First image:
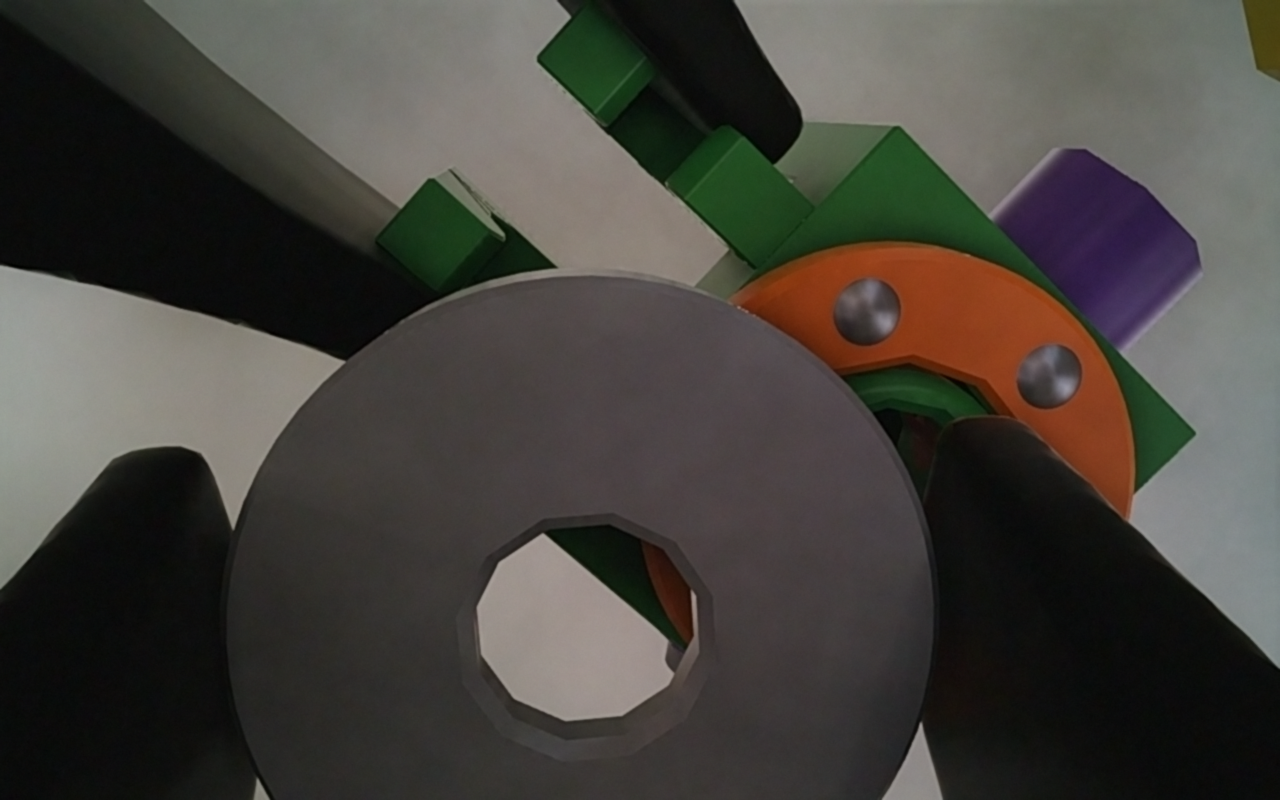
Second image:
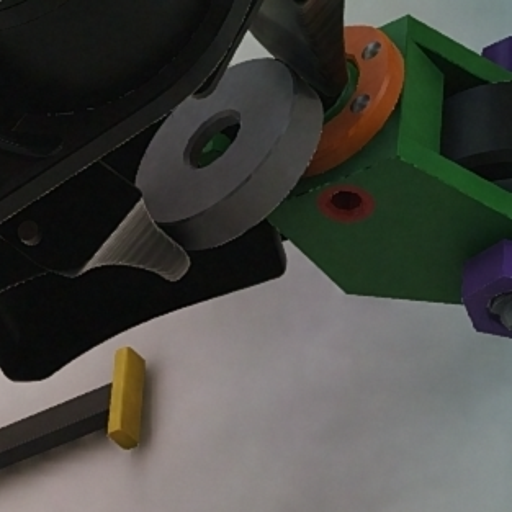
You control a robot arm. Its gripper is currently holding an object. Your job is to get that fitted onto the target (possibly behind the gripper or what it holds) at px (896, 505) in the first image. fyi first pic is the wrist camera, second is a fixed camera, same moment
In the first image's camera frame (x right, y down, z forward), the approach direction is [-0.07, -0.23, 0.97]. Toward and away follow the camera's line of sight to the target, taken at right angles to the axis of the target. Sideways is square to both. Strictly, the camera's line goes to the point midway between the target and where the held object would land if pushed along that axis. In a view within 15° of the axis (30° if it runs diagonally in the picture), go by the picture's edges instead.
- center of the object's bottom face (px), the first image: (583, 587)
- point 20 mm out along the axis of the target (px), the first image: (990, 609)
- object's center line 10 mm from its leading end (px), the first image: (587, 636)
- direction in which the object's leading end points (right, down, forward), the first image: [-0.07, -0.16, 0.98]
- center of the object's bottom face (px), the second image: (241, 166)
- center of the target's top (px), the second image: (314, 90)
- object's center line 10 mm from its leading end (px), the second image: (213, 140)
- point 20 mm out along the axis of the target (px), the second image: (263, 37)
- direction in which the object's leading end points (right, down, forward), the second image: [0.69, 0.56, 0.47]
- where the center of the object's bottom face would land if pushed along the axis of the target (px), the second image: (252, 178)
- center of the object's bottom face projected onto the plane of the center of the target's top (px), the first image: (582, 565)
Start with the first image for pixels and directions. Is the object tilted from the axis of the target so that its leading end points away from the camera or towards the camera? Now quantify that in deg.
4 degrees away
